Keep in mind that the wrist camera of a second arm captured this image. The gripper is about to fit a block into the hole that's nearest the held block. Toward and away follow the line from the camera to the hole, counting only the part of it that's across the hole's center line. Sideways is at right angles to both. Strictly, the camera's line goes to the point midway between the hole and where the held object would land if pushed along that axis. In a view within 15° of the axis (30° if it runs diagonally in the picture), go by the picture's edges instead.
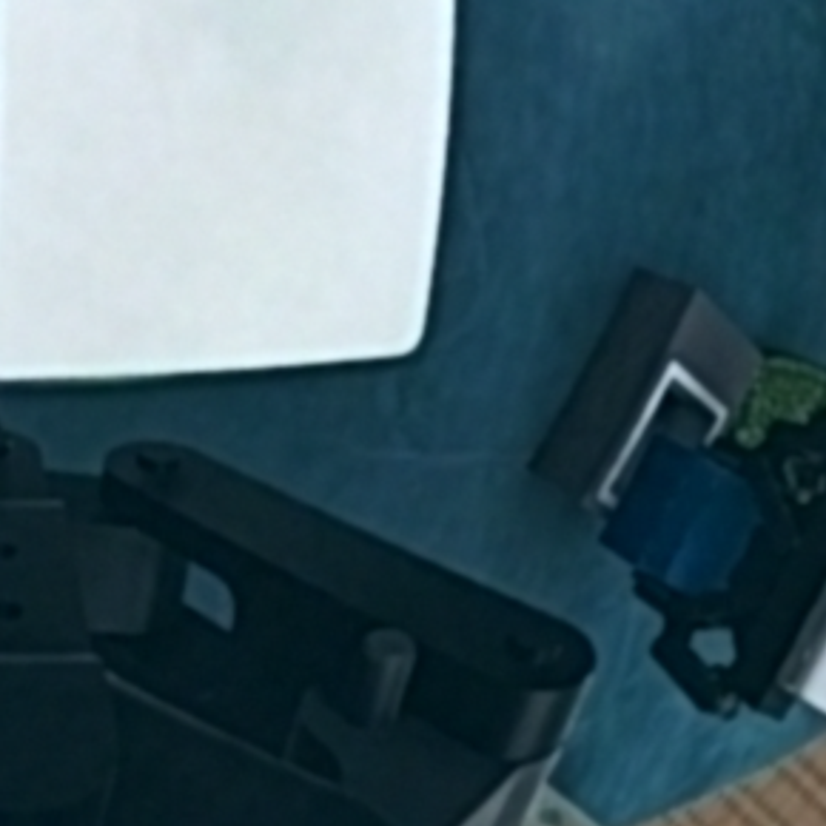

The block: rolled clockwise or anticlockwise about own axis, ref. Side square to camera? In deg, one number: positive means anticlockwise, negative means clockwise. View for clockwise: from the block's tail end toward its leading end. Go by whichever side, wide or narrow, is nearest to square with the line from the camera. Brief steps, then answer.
Across its leading end, its midline runs from (626, 555) to (683, 449)
Square to the camera, that would run from (626, 555) to (683, 449)
So it's rolled about 0°
Answer: 0

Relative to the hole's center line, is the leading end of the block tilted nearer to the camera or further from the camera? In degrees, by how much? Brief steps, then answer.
If it were straight, the block would be seen about 57° from end-on
It's seen about 48° from end-on
Its tail end leans 57 - 48 = 9° nearer to the camera, so its leading end points further from the camera
Answer: 9° further

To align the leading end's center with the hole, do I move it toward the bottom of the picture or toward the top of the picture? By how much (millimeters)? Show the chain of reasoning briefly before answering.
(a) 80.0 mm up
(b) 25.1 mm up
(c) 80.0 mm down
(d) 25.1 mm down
Leading end at (655, 502), hole at (666, 453)
Gap along the axis ≈ 7.8 mm
Pushed straight in, it lands at (647, 497)
Its miss has a component of 48.0 px toward the bottom of the picture
Scale that way ≈ 1.91 px/mm
Offset = 48.0 / 1.91 = 25.1 mm
Answer: b
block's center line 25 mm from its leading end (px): (683, 518)
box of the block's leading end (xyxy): [595, 430, 711, 570]
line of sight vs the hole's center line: 56°
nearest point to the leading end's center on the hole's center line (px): (675, 458)
